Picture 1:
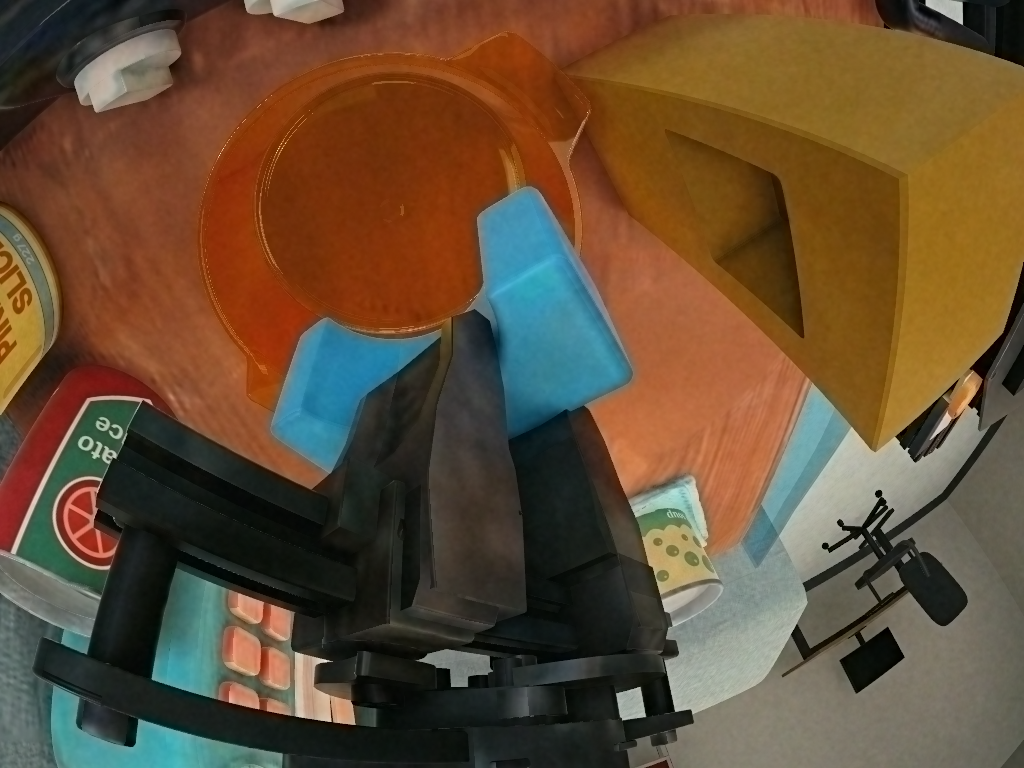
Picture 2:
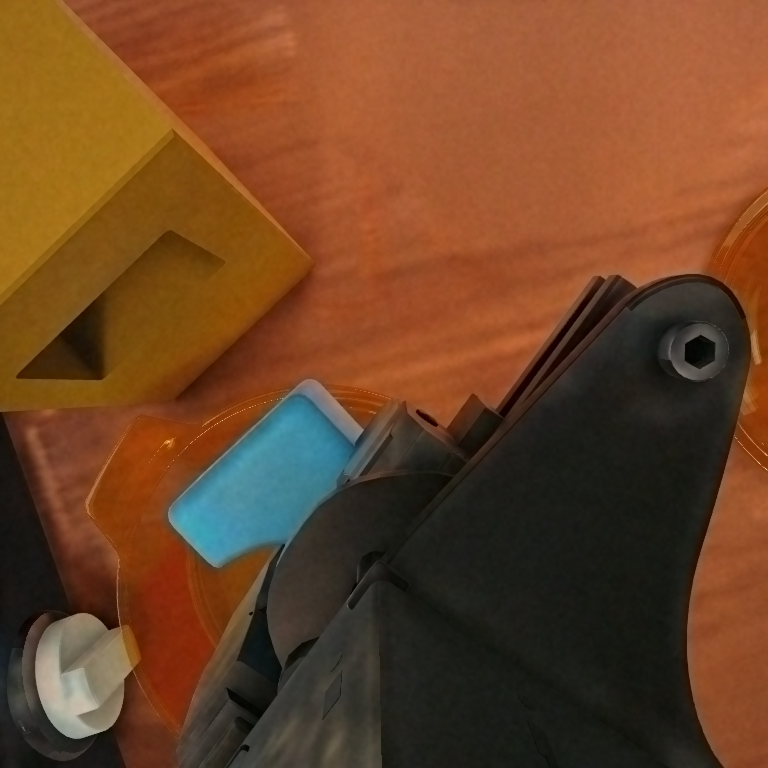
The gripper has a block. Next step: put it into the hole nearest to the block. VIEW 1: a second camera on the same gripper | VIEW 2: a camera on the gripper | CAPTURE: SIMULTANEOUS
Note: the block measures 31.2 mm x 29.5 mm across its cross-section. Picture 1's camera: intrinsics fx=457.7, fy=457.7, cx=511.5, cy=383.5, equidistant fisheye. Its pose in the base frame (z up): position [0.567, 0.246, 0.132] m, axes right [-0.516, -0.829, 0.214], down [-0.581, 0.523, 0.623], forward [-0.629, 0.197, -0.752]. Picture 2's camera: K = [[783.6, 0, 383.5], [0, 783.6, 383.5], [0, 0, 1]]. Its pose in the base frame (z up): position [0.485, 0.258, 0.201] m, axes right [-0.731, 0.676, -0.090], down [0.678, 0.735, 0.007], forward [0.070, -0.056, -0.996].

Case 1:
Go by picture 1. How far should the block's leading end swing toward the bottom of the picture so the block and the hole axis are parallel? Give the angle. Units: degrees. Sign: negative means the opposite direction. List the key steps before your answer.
Leading end at (585, 276)
50 mm back along its center line: (375, 392)
If it were straight, that would be at (375, 416)
The difference has a component of 20.6 px toward the top of the picture
At about 4.74 px/mm, that's 20.6 / 4.74 = 4.3 mm
Its back end leans asin(4.3 / 50) = 5° that way, so its leading end points toward the bottom of the picture
Final answer: -5
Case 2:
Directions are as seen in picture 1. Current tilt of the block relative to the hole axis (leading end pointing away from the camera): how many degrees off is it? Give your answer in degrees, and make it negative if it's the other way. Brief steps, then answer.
Leading end at (585, 276)
50 mm back along its center line: (375, 392)
If it were straight, that would be at (375, 416)
The difference has a component of 11.7 px further from the camera
At about 2.15 px/mm, that's 11.7 / 2.15 = 5.4 mm
Its back end leans asin(5.4 / 50) = 6° that way, so its leading end points nearer to the camera
Final answer: -6
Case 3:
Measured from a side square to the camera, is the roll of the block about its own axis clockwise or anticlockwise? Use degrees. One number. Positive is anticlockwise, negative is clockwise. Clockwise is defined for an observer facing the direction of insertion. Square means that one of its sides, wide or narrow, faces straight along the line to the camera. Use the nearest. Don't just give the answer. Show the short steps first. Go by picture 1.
Across its leading end, its midline runs from (546, 210) to (616, 330)
Square to the camera, that would run from (545, 203) to (624, 349)
So it's rolled about 35° clockwise
Final answer: -35
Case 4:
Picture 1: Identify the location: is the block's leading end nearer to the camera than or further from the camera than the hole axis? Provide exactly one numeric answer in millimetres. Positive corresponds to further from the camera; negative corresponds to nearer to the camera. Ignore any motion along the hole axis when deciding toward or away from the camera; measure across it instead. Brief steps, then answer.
Picture 1: leading end at (585, 276), hole at (738, 229)
Picture 2: leading end at (242, 437), hole at (131, 313)
Let g be the gap along the axis, d the offset away from picture 1's camera, and s the offset downward in picture 1
s ≈ -7.2 mm
In picture 1 it looks 27.6 mm out along the axis: 0.92 g + 0.39 d + 0.02 s = 27.6
In picture 2 it looks 0.0 mm across the axis (right is positive): 0.77 d + 0.64 s = 0.0
Solving: g = 27.6 mm, d = 6.0 mm
Final answer: +6.0
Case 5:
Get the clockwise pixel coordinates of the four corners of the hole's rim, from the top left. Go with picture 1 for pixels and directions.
(662, 127), (779, 176), (804, 341), (712, 260)
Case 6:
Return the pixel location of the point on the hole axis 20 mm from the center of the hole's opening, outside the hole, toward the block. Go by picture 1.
(647, 286)
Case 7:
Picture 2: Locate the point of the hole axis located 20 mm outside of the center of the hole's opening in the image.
(208, 399)
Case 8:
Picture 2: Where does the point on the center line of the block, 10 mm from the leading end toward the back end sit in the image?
(280, 477)
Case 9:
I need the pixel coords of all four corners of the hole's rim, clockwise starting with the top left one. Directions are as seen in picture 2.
(12, 378), (168, 228), (226, 261), (102, 380)
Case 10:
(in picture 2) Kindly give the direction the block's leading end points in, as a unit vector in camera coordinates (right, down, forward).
[-0.68, -0.73, -0.08]
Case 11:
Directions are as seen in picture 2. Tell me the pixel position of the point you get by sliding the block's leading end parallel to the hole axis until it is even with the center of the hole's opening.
(142, 326)
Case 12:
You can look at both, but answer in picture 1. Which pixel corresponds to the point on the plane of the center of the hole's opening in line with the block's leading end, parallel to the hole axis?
(706, 201)
